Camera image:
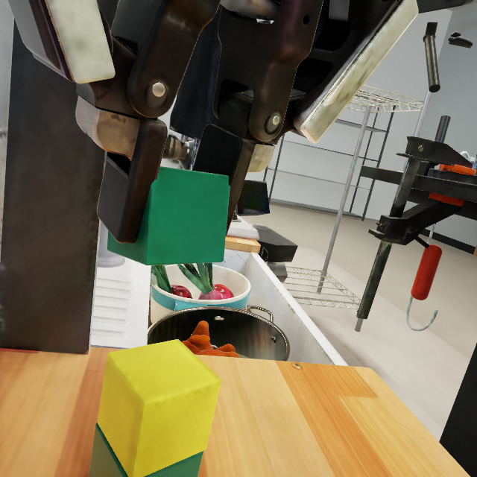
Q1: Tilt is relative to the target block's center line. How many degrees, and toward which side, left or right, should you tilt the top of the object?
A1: 5.6 degrees, right
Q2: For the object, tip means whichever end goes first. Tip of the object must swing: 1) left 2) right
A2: 1
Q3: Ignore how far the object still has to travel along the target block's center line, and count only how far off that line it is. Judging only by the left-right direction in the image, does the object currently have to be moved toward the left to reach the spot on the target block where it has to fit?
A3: No
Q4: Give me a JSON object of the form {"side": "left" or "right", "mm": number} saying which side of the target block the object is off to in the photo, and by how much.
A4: {"side": "left", "mm": 6.2}
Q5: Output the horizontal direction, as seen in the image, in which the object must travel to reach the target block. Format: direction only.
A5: right
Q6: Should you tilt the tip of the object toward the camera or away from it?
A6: away
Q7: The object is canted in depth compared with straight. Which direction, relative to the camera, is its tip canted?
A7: Toward the camera
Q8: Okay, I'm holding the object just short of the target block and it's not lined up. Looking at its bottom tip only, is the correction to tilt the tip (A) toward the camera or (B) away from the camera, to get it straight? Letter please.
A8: B
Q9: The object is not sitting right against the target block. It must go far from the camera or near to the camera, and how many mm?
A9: Near to the camera, by 8.5 mm.
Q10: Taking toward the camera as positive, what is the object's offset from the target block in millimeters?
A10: -8.5 mm
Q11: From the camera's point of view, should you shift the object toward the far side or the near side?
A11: The near side
